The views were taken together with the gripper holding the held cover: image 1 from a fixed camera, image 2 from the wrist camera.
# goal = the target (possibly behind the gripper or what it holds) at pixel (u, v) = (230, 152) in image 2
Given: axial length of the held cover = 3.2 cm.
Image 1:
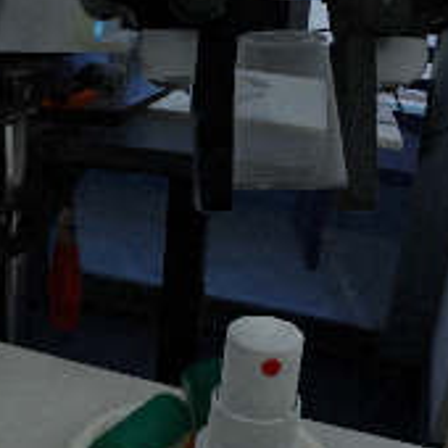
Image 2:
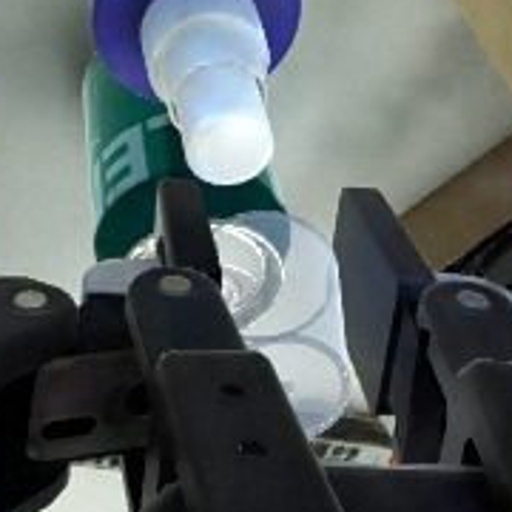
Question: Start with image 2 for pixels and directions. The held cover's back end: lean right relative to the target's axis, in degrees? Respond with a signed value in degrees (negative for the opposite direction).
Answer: -1

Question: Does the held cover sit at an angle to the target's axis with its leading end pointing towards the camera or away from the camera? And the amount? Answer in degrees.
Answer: Away, 15 deg
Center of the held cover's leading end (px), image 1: (286, 186)
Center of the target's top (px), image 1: (266, 331)
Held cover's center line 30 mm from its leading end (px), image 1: (282, 44)
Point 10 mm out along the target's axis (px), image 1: (271, 291)
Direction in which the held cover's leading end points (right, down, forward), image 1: [0.03, 0.98, 0.22]
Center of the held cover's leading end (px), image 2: (261, 277)
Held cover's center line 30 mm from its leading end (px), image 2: (283, 385)
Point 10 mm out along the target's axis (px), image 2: (238, 184)
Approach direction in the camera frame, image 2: [-0.05, -0.62, 0.78]
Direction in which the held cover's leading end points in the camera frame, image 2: [0.04, -0.42, 0.91]
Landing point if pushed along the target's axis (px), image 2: (230, 154)
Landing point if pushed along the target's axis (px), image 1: (266, 332)

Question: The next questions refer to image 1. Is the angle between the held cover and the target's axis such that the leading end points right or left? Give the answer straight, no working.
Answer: Right
